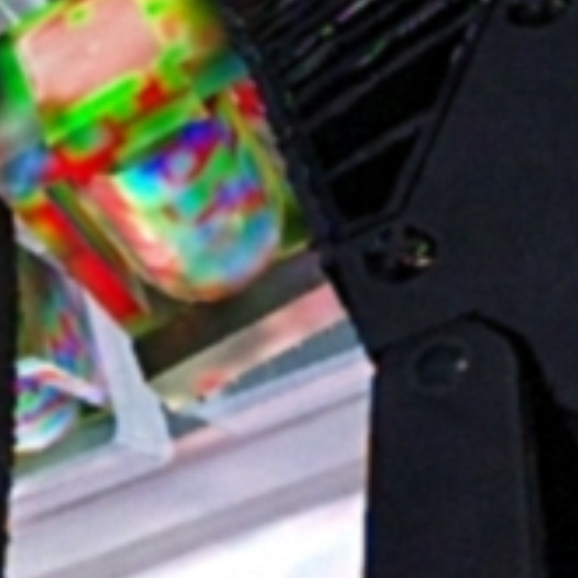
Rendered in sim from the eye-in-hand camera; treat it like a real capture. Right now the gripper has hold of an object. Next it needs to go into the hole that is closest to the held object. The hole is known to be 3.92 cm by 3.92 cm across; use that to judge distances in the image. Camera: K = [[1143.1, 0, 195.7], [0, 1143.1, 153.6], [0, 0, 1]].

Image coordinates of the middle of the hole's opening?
[252, 255]

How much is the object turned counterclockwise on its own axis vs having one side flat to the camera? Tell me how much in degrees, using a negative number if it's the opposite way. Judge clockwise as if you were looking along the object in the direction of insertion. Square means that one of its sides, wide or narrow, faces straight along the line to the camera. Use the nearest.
-7.0

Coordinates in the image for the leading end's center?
[242, 275]

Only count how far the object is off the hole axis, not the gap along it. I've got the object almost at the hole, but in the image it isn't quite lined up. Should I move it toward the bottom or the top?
top

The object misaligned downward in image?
Yes

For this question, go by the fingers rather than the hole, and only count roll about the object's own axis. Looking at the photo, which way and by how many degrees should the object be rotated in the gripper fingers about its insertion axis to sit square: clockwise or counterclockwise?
clockwise, 7.6°

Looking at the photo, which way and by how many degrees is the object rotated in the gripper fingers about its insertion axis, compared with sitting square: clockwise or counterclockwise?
counterclockwise, 7.6°

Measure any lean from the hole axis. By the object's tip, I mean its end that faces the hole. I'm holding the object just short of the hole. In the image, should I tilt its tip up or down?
Up

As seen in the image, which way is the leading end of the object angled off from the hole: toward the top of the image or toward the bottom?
bottom

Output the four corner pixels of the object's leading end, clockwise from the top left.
[134, 242], [280, 160], [366, 312], [200, 404]

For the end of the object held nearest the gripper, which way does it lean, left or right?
left

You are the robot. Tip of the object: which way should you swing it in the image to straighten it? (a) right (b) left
b

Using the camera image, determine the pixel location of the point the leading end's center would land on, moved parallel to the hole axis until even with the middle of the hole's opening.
[265, 298]

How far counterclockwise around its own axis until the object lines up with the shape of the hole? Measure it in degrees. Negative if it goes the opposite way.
-8.5

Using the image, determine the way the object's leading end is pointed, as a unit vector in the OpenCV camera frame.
[0.37, 0.57, 0.74]

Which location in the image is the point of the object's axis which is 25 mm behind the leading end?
[177, 180]

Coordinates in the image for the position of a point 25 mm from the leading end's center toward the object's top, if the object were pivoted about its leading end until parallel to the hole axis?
[189, 221]
